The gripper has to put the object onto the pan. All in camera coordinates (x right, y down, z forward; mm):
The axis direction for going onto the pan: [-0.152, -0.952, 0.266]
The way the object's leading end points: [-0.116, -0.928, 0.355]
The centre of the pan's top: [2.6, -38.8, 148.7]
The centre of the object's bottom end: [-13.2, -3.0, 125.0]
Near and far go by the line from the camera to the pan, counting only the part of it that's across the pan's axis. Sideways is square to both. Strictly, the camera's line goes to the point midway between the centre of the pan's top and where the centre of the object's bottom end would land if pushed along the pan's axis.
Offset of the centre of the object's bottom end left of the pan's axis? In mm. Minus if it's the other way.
22
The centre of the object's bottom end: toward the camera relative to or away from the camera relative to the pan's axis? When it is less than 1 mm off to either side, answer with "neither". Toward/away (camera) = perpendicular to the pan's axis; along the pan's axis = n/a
toward
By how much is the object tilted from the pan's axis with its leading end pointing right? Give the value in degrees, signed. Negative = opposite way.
1.9
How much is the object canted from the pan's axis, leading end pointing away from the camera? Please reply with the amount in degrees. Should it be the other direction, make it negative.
5.4
